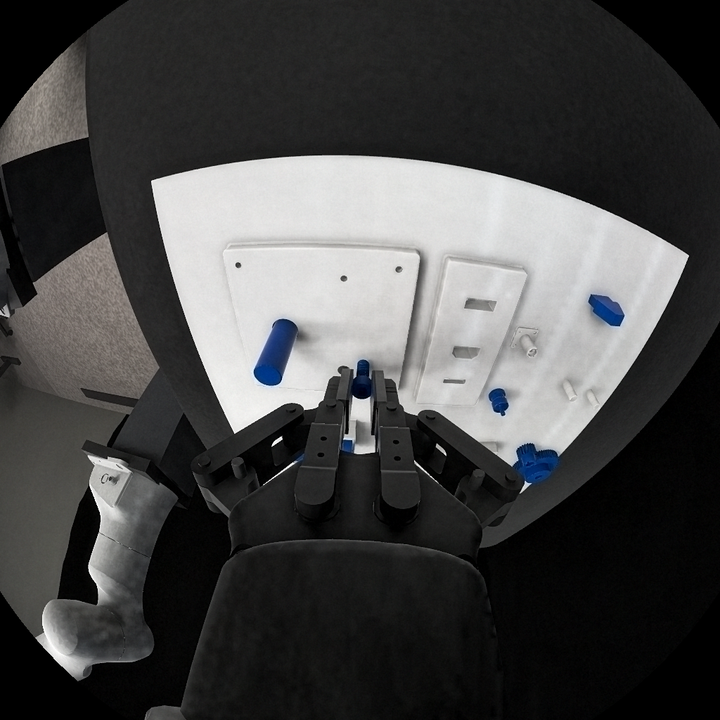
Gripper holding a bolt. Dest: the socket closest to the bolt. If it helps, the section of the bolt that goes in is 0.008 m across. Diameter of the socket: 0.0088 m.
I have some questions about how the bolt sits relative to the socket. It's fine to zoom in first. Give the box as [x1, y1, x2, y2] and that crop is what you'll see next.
[320, 330, 420, 430]
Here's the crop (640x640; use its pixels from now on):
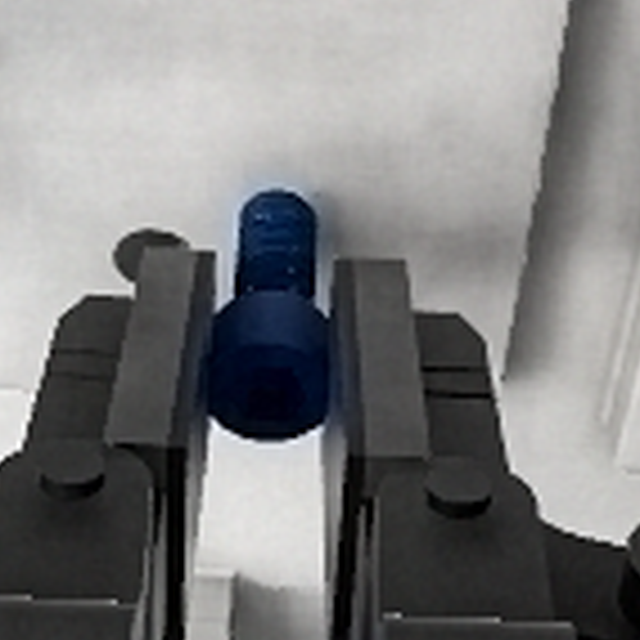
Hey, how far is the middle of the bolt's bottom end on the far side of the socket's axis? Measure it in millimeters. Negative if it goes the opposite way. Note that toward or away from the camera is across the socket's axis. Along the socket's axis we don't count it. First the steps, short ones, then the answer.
Leading end at (279, 219), socket at (155, 260)
Gap along the axis ≈ 0.7 mm
Pushed straight in, it lands at (279, 214)
Its miss has a component of 57.7 px closer to the camera
Scale that way ≈ 6.79 px/mm
Offset = 57.7 / 6.79 = 8.5 mm
Final answer: -8.5
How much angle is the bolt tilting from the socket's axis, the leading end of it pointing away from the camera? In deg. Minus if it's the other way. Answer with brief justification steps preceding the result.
Leading end at (279, 219)
20 mm back along its center line: (271, 339)
If it were straight, that would be at (269, 358)
The difference has a component of 17.9 px closer to the camera
At about 7.07 px/mm, that's 17.9 / 7.07 = 2.5 mm
Its tail end leans asin(2.5 / 20) = 7° that way, so its leading end points farther from the camera
Final answer: 7
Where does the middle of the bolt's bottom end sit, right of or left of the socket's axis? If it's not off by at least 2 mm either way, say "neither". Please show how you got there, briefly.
Leading end at (279, 219), socket at (155, 260)
Gap along the axis ≈ 0.7 mm
Pushed straight in, it lands at (279, 214)
Its miss has a component of 118.6 px right
Scale that way ≈ 9.42 px/mm
Offset = 118.6 / 9.42 = 12.6 mm
Final answer: right
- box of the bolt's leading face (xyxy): [239, 187, 318, 250]
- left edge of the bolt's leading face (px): (240, 215)
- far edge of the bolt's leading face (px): (275, 250)
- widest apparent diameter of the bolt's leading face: 79 px
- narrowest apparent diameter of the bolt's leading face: 63 px
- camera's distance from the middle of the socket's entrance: 20.4 cm
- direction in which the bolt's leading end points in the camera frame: [0.05, -0.57, 0.82]
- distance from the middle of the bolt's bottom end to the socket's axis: 15.2 mm
